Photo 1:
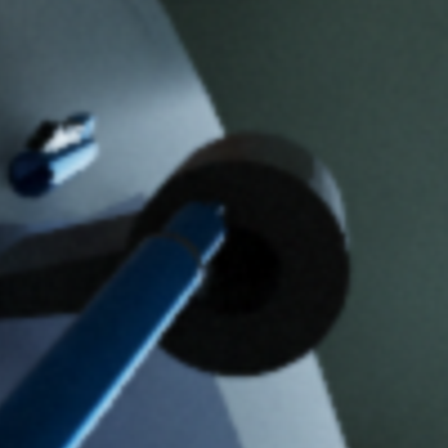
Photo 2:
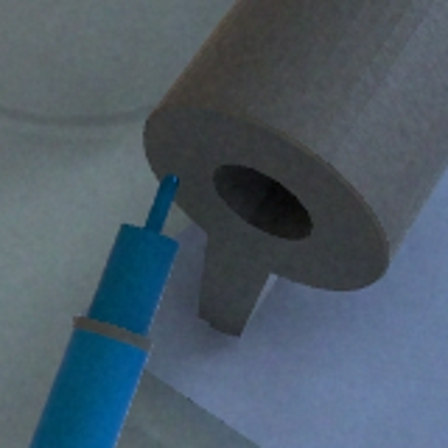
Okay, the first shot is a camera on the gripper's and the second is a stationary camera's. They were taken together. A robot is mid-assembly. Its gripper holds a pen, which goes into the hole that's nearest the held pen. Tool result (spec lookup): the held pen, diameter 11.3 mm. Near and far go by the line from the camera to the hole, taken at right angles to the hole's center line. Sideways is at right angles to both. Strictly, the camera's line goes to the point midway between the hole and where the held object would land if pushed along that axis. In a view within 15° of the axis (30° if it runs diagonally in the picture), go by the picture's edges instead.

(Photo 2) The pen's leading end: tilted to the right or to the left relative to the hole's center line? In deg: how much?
Left, 14.6°
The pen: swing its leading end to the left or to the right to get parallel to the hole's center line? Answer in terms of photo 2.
Right
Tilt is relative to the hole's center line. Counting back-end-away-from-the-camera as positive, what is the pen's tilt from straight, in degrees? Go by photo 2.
14.8 degrees
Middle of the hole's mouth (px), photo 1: [234, 272]
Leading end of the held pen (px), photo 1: [217, 204]
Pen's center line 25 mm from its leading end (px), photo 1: [165, 268]
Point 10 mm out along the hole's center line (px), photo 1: [229, 285]
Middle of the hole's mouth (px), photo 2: [262, 202]
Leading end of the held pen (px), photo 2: [173, 174]
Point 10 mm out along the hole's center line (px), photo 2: [226, 256]
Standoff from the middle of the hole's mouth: 3 mm
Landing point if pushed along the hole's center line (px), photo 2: [184, 159]
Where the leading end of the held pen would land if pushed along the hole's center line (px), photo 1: [218, 202]
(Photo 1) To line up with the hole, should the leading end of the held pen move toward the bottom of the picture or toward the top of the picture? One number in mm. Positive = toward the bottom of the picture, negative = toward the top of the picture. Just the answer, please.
+13
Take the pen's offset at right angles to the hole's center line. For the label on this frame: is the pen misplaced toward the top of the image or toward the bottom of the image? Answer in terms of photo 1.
Top
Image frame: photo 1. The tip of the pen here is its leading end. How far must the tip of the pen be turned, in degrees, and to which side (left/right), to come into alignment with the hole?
13.7 degrees, left
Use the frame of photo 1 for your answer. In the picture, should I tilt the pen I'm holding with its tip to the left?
Yes
